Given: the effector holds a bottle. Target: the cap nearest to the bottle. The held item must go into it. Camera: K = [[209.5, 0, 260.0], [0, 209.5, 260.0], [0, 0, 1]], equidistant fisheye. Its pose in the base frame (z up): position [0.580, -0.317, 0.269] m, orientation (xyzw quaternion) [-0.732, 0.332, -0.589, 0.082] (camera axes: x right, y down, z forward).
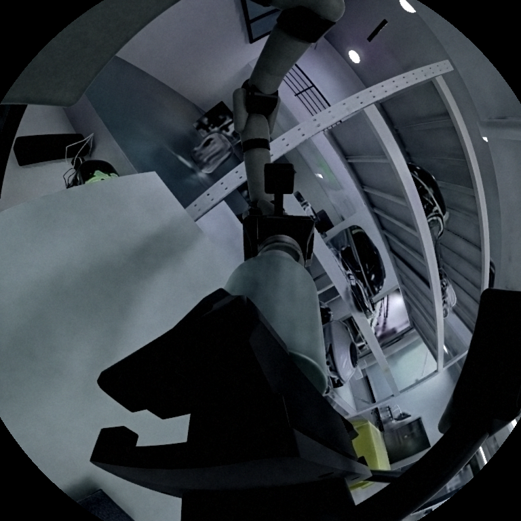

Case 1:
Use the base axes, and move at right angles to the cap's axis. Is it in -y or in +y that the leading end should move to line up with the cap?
-y

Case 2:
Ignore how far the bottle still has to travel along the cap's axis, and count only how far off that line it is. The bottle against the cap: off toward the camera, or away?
toward the camera

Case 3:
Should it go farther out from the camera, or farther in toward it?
Farther out from the camera, 2.4 mm.

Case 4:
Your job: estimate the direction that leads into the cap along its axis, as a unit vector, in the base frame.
[1.00, 0.02, 0.00]

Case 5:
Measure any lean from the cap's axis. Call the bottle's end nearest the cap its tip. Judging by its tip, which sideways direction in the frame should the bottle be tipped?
Left

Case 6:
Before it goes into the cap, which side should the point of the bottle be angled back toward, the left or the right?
It should be angled back toward the left.

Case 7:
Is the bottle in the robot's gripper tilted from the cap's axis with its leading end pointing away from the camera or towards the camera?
Towards

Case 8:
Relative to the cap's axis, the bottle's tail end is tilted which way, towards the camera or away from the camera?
Away

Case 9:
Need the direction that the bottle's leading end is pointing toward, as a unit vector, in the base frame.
[1.00, 0.01, 0.08]

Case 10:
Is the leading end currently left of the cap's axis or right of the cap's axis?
Left

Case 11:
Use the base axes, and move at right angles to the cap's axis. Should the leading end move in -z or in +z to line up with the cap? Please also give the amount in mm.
+z, 2.2 mm

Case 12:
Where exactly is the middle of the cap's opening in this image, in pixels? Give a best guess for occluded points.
(279, 266)

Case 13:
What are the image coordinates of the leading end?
(275, 269)

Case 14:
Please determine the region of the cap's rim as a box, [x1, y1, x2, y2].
[257, 244, 302, 285]

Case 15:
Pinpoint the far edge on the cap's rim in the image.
(279, 285)

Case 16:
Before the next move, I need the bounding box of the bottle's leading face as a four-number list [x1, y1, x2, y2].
[254, 249, 297, 288]

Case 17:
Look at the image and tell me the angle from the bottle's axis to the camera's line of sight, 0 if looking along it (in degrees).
28.8°

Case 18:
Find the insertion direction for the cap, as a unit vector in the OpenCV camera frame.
[0.07, -0.40, 0.91]

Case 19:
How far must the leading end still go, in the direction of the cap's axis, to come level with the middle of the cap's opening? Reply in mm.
13.8 mm

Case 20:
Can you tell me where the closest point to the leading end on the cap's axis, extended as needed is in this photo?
(280, 272)

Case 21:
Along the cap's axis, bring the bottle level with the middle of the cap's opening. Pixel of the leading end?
(275, 263)
